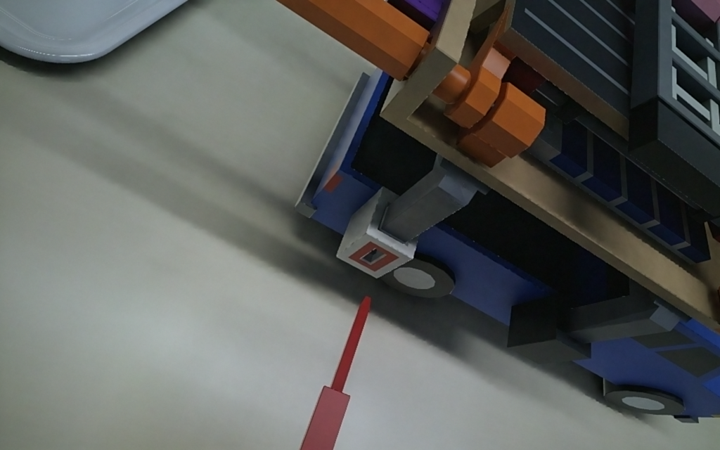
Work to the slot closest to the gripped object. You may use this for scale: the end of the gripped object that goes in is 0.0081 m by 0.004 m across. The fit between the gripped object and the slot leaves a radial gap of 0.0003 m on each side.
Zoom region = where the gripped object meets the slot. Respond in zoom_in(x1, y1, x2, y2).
zoom_in(290, 240, 450, 400)
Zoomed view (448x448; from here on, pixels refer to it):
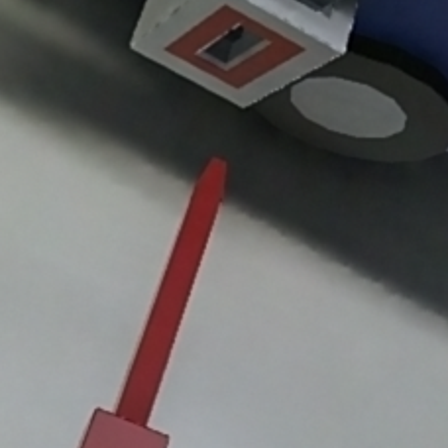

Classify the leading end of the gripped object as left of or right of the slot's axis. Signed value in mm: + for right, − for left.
3

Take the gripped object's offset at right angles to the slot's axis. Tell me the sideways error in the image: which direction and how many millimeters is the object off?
Right, 3 mm

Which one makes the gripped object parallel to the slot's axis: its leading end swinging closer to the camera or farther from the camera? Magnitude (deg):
farther, 0.9 degrees

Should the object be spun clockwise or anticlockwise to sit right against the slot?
clockwise

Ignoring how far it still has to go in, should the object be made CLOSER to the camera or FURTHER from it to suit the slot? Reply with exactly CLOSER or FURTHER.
FURTHER

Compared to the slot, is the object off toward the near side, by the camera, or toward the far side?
Toward the near side, 3 mm.

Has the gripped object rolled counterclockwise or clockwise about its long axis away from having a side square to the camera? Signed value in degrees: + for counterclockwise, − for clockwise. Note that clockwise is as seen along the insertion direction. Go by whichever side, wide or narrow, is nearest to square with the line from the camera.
-2.9

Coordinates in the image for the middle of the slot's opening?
(232, 49)

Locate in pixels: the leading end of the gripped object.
(216, 166)

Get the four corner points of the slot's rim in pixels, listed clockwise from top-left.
(198, 54), (239, 26), (268, 43), (225, 69)

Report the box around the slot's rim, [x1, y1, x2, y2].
[198, 26, 268, 69]

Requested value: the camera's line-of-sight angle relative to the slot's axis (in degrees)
61.8 degrees

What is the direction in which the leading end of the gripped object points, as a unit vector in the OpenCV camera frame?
[0.32, -0.80, 0.51]

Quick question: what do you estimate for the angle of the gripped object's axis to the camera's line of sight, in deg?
68.4 degrees

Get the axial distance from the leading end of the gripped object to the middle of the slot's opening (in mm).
20 mm

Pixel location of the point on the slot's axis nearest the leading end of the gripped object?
(191, 164)

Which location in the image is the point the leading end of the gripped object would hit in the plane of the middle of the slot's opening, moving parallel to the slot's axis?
(256, 48)
